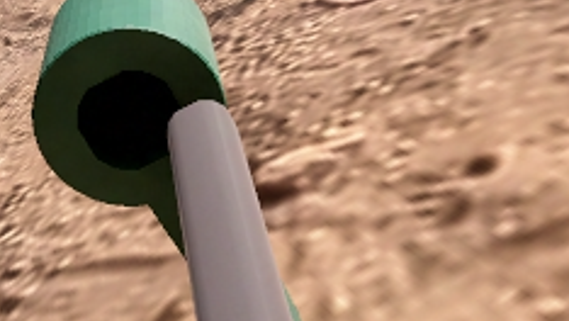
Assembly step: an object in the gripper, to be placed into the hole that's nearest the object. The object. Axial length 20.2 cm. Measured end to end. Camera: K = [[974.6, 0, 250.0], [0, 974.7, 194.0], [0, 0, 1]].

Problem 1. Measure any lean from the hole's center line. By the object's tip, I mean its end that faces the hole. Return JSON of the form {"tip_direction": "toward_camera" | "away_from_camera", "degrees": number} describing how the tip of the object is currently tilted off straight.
{"tip_direction": "toward_camera", "degrees": 6}
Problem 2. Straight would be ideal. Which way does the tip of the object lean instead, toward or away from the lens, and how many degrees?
Toward the lens, 6°
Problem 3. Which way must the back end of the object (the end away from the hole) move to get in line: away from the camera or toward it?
Toward it
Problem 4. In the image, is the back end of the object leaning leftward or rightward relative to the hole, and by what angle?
Rightward, 2°
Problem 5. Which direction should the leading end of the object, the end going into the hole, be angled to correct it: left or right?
right
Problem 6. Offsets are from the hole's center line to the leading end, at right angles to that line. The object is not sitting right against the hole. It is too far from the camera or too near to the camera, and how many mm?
Too near to the camera, by 1.4 mm.
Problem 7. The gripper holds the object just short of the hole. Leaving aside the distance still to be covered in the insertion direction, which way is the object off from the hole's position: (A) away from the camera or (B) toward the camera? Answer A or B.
B
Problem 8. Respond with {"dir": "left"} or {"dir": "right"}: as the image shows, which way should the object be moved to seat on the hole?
{"dir": "left"}
